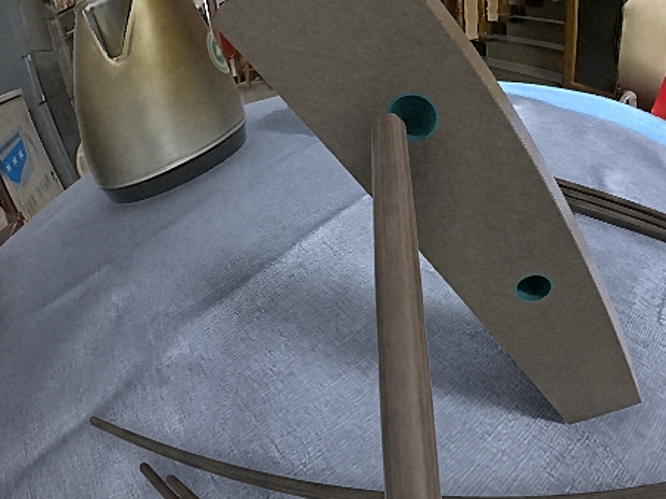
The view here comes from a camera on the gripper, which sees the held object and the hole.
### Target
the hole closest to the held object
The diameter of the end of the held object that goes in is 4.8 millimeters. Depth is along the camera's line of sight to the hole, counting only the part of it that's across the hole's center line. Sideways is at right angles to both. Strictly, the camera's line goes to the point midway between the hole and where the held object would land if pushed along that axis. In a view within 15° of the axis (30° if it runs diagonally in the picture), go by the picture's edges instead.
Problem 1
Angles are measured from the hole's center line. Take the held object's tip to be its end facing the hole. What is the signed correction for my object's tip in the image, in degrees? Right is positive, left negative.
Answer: 18°
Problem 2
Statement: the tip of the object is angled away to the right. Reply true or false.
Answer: false
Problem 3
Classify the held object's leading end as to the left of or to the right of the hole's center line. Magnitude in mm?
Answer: Left, 2.9 mm
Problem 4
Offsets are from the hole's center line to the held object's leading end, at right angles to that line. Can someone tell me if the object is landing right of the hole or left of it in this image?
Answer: It's landing left of it.
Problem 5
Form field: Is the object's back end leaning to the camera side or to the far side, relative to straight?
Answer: The back end leans 17° to the far side.
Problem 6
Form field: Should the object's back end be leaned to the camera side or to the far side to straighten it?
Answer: The back end should be leaned 17° to the camera side.
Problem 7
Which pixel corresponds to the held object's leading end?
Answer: (388, 121)
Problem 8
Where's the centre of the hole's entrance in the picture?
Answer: (412, 117)
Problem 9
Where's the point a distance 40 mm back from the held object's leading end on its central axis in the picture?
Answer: (408, 439)
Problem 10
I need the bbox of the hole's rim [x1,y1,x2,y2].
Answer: [388, 95, 436, 139]
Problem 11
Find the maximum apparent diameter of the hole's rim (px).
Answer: 48 px
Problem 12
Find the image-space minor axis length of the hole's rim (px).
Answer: 44 px
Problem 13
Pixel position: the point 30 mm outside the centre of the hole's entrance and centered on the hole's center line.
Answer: (370, 242)
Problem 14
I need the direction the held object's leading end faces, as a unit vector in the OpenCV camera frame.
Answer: [-0.07, -0.90, 0.44]
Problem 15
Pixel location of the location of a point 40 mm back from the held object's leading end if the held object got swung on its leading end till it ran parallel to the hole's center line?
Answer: (275, 379)
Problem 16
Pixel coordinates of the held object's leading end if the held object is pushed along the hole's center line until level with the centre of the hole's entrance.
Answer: (392, 113)
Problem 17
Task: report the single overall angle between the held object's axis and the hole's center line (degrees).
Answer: 24°
